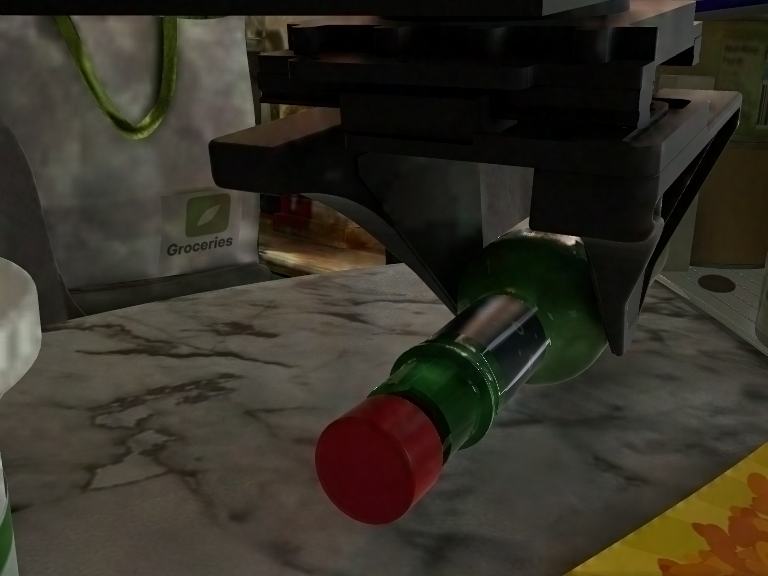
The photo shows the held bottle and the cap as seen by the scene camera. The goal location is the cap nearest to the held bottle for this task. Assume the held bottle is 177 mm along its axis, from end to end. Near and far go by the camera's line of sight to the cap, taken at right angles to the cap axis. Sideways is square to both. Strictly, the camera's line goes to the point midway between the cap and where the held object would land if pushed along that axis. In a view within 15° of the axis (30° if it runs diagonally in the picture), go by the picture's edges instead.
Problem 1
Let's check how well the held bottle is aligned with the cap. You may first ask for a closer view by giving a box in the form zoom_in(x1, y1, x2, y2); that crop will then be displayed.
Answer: zoom_in(300, 260, 590, 550)
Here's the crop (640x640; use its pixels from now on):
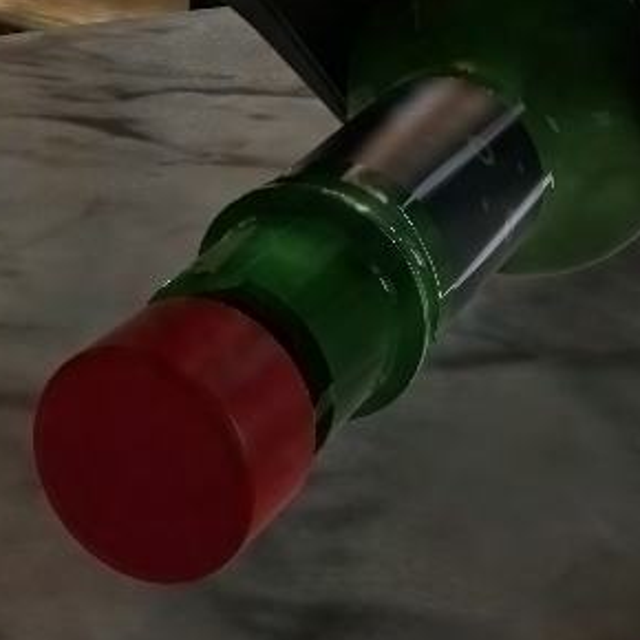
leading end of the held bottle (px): (231, 376)
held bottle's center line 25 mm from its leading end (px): (336, 276)
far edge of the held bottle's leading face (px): (166, 430)
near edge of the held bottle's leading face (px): (300, 318)
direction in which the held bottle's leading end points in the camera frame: [-0.49, 0.29, -0.82]
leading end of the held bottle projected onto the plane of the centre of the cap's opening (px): (213, 391)
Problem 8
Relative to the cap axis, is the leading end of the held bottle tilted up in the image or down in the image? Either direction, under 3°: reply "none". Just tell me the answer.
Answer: none
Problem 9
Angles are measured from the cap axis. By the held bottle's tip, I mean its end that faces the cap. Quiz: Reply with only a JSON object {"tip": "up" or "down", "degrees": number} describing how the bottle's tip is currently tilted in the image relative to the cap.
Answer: {"tip": "down", "degrees": 2}
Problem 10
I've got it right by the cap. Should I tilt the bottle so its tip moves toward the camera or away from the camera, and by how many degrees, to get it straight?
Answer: Tip toward the camera, 4°
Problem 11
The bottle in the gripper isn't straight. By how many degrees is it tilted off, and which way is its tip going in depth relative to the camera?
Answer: 4°, tip away from the camera
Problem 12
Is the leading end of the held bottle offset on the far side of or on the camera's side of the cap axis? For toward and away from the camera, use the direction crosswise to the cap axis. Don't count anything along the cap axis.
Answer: camera's side
